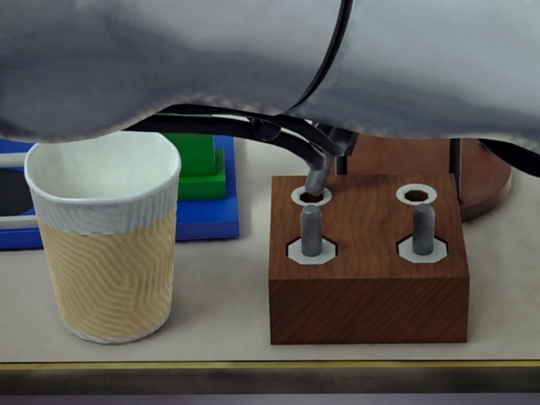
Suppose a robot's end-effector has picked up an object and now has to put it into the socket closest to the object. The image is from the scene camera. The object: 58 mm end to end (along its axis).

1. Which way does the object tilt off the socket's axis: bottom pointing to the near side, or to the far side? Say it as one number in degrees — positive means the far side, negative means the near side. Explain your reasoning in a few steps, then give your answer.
If it were straight, the object would be seen about 58° from end-on
It's seen about 82° from end-on
Its upper end leans 82 - 58 = 24° to the far side, so its bottom points to the near side
Answer: -24

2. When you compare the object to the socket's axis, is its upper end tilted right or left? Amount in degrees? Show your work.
Bottom at (311, 193)
30 mm back along its center line: (332, 136)
If it were straight, that would be at (310, 140)
The difference has a component of 21.7 px right
At about 2.05 px/mm, that's 21.7 / 2.05 = 10.6 mm
Its upper end leans asin(10.6 / 30) = 21° that way, so its bottom points left
Answer: right, 21°

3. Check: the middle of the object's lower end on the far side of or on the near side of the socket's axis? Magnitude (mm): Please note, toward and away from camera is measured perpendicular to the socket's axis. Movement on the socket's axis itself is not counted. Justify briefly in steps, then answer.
Bottom at (311, 193), socket at (311, 195)
Gap along the axis ≈ 2.4 mm
Pushed straight in, it lands at (311, 197)
Its miss has a component of 2.0 px to the near side
Scale that way ≈ 1.06 px/mm
Offset = 2.0 / 1.06 = 1.9 mm
Answer: near side, 1.9 mm

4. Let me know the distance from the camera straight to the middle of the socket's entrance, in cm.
77.6 cm

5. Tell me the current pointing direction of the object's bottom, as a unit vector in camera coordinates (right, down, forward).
[-0.33, 0.93, 0.15]

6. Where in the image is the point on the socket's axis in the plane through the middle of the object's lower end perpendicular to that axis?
(311, 191)

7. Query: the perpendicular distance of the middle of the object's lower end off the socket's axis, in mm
1.9 mm
